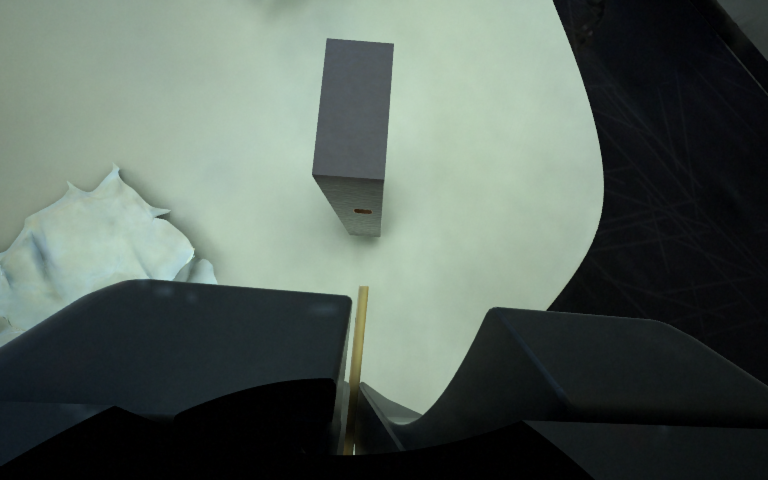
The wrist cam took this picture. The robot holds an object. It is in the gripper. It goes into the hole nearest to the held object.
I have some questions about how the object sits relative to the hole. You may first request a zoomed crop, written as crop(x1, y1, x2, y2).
crop(290, 180, 480, 370)
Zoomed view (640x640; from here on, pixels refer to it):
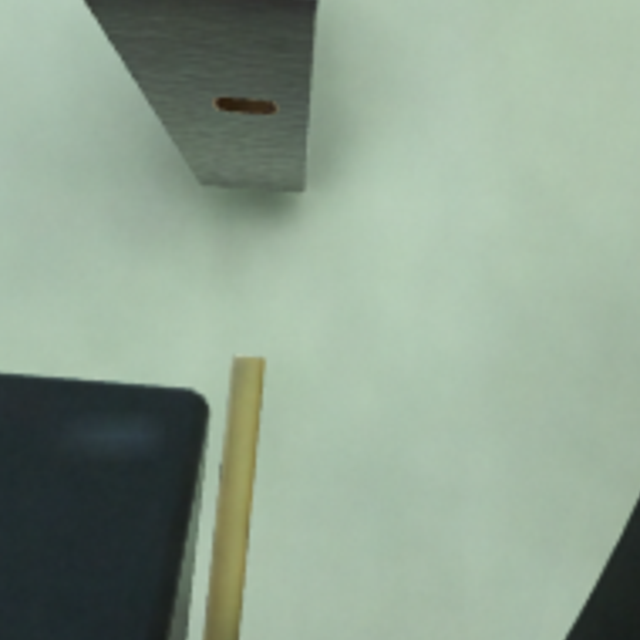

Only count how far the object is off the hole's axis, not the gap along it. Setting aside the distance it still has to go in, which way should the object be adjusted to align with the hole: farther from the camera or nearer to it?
Nearer

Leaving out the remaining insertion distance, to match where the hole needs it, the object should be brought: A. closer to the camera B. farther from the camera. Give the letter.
A

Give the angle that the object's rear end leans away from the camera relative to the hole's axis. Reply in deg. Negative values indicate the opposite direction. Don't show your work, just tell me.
1

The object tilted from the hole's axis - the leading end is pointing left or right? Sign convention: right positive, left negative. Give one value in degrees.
1

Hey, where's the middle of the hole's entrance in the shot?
[245, 106]

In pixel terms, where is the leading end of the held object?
[248, 356]

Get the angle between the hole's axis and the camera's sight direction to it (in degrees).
77 degrees

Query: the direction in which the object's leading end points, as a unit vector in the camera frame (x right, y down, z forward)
[0.09, -0.99, 0.12]

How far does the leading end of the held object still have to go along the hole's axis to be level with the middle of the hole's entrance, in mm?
30.9 mm

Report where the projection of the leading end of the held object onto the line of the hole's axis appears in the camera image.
[225, 355]

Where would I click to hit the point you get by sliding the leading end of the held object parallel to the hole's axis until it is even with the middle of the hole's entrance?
[267, 113]
